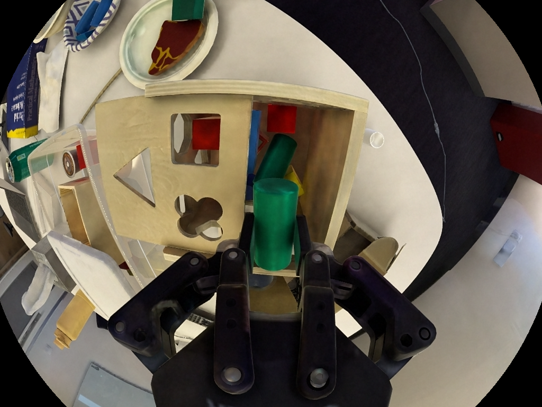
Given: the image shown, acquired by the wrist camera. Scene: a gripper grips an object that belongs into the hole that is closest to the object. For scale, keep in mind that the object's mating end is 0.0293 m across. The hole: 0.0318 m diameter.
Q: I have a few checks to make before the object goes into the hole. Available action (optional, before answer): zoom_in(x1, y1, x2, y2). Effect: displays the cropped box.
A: zoom_in(100, 130, 340, 370)
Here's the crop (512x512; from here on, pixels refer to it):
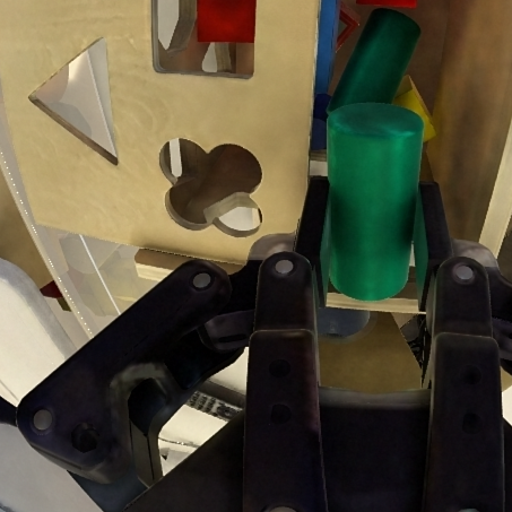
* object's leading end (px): (368, 274)
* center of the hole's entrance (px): (335, 310)
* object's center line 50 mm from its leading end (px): (373, 148)
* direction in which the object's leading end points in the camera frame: [-0.03, 0.90, 0.44]
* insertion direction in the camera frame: [-0.11, 0.89, 0.45]
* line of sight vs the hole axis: 43°
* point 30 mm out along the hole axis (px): (340, 260)
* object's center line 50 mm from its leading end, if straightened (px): (386, 150)
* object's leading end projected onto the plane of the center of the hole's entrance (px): (358, 339)
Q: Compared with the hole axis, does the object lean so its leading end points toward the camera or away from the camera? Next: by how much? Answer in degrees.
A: 0°
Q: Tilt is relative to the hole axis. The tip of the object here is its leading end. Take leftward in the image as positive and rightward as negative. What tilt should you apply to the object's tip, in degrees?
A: 5°
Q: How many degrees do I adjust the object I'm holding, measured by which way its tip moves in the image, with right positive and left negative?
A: -5°
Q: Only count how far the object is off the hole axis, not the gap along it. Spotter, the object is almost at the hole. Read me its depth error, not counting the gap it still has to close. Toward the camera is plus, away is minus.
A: +16 mm
